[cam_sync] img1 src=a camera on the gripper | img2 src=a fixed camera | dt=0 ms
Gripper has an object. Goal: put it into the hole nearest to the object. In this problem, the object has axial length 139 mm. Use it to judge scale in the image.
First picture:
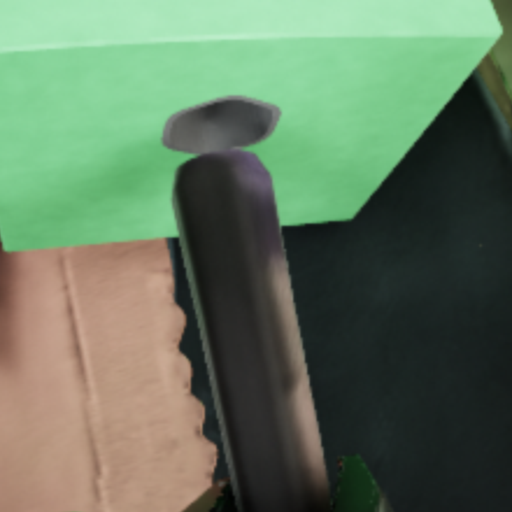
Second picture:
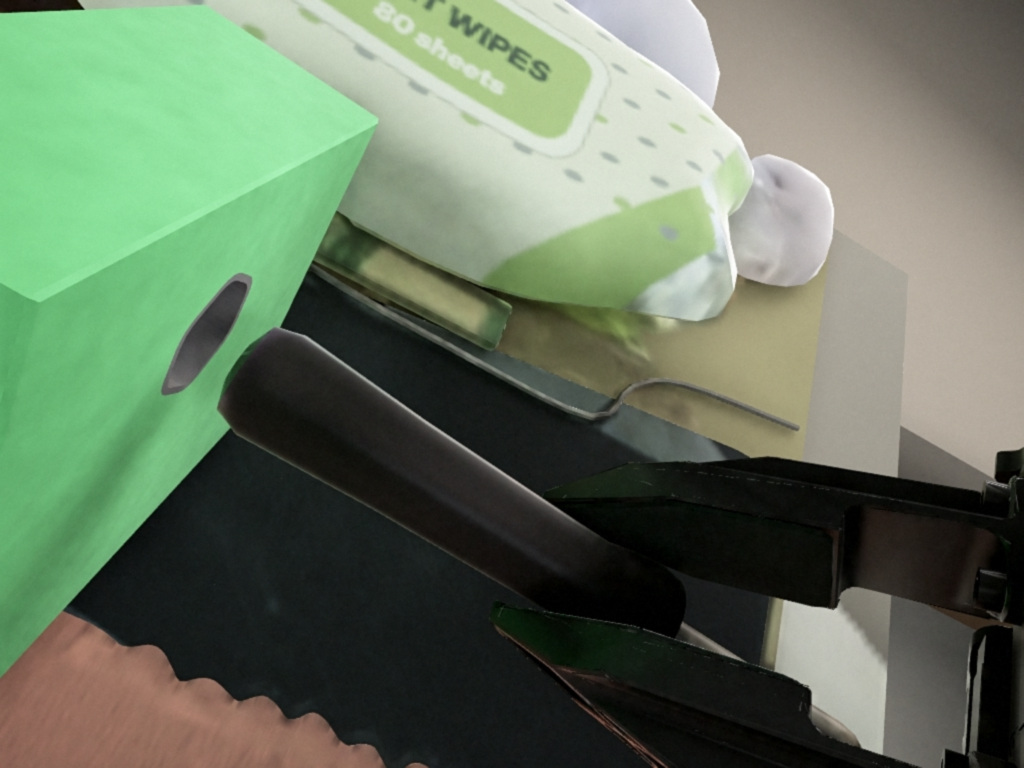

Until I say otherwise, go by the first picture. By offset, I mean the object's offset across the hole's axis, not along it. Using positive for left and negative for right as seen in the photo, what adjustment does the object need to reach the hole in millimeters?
-2.2 mm

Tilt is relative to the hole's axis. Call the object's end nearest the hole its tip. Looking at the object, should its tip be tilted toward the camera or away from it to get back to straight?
away

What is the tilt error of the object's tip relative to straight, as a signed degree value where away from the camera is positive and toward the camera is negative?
-4°

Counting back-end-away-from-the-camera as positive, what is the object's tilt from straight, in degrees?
4 degrees
